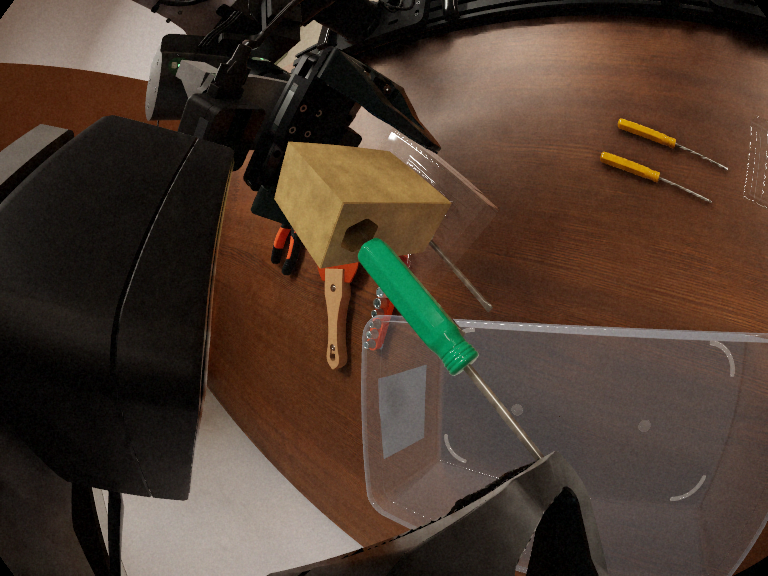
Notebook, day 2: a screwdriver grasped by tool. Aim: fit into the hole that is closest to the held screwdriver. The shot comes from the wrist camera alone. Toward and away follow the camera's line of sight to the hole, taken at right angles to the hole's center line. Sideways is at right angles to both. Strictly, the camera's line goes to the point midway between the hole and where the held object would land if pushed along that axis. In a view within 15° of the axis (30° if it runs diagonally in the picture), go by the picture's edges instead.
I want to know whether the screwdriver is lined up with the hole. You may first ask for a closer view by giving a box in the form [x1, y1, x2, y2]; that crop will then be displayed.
[310, 200, 460, 350]
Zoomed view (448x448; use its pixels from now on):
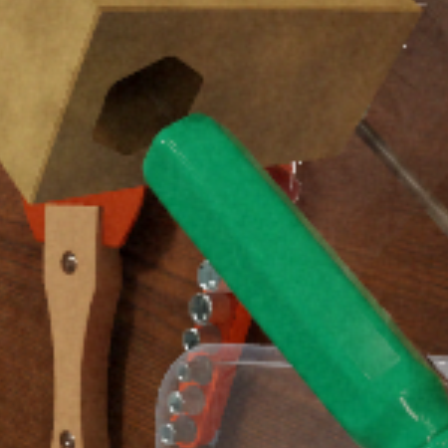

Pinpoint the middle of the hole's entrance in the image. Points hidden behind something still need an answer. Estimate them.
(148, 107)

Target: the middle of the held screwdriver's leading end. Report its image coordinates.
(175, 140)

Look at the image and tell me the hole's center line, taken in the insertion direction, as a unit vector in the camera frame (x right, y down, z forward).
[-0.55, -0.70, 0.45]

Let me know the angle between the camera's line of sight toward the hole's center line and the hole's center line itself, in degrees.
53.4

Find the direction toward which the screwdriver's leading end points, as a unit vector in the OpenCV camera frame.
[-0.56, -0.71, 0.44]

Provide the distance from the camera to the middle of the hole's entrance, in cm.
11.9 cm

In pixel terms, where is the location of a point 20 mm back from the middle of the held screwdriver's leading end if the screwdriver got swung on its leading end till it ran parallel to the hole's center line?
(274, 259)

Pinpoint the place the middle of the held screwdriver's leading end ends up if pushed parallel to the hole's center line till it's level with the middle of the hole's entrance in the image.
(142, 100)
